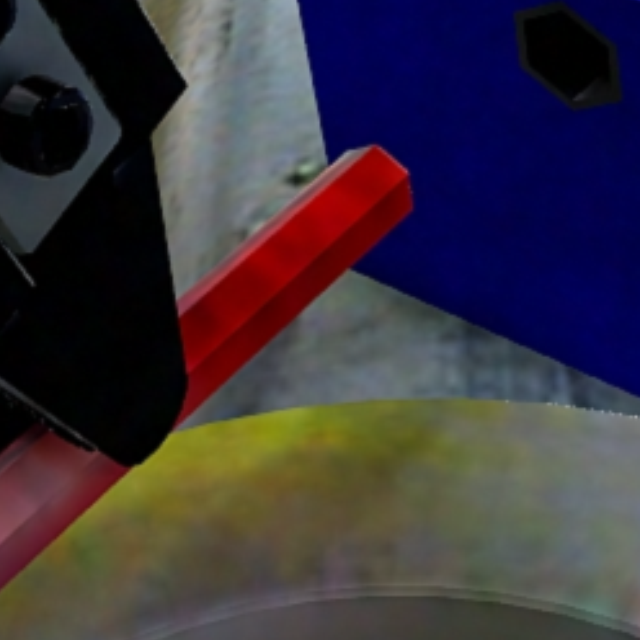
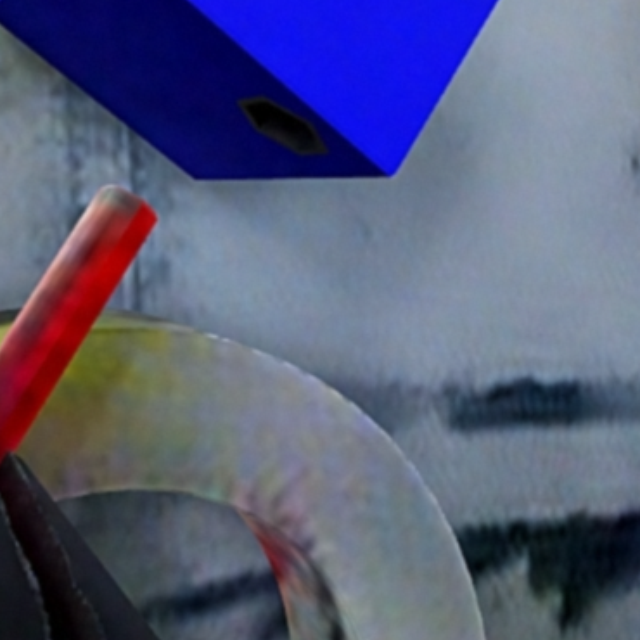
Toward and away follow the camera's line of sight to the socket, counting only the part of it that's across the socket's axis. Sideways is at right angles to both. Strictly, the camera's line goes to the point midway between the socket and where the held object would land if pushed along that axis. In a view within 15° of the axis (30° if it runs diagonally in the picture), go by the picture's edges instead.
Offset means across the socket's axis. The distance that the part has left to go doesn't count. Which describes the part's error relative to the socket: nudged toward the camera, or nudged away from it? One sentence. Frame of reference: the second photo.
It's nudged away from the camera.
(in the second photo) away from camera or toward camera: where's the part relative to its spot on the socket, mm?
away from camera, 1.7 mm
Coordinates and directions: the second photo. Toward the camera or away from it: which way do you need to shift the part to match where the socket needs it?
Toward
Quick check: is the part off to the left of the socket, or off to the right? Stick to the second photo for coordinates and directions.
It's off to the left.
